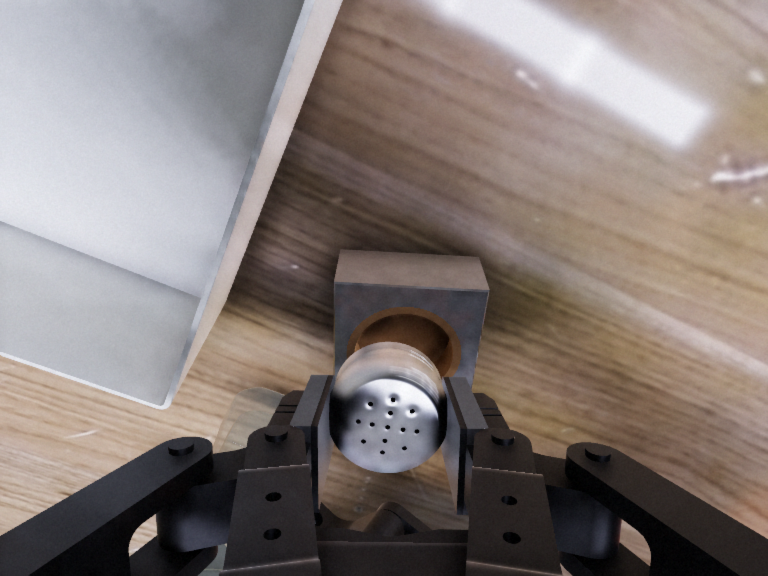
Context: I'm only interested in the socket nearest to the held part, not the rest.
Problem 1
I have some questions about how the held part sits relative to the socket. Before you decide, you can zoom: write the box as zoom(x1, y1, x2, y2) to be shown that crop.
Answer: zoom(200, 220, 480, 500)
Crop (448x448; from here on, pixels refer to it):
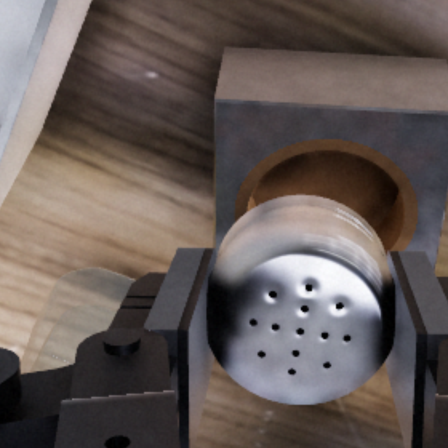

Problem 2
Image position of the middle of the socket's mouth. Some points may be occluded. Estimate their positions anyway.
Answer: (325, 216)

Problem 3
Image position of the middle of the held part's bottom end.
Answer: (301, 276)

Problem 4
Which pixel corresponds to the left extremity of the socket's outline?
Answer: (247, 217)

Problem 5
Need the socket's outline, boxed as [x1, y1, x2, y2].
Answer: [247, 150, 404, 276]

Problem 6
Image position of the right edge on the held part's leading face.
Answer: (388, 275)

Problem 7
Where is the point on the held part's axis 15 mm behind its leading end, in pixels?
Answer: (300, 315)

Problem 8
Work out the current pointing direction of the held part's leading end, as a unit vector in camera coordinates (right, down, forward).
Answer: [0.02, -0.26, 0.97]

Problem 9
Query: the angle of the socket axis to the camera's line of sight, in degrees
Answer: 37.3

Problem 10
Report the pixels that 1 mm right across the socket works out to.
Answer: 4.5

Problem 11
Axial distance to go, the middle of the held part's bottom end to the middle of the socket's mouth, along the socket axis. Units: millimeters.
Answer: 27 mm

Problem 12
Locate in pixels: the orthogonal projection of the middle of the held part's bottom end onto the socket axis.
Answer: (328, 300)

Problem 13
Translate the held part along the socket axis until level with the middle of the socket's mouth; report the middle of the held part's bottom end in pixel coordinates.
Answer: (302, 194)

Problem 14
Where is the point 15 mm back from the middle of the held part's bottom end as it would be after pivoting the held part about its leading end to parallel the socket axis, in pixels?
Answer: (301, 333)

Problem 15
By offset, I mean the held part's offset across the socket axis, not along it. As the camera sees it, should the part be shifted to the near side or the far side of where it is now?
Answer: the far side

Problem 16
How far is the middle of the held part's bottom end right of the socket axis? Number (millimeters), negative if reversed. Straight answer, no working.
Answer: -5

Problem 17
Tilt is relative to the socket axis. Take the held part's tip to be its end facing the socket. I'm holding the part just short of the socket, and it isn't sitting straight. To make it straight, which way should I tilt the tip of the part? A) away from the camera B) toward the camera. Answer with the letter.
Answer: B

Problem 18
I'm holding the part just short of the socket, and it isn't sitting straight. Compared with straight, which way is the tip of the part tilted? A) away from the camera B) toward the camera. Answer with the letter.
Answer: A

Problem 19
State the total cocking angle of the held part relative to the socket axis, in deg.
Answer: 14.9
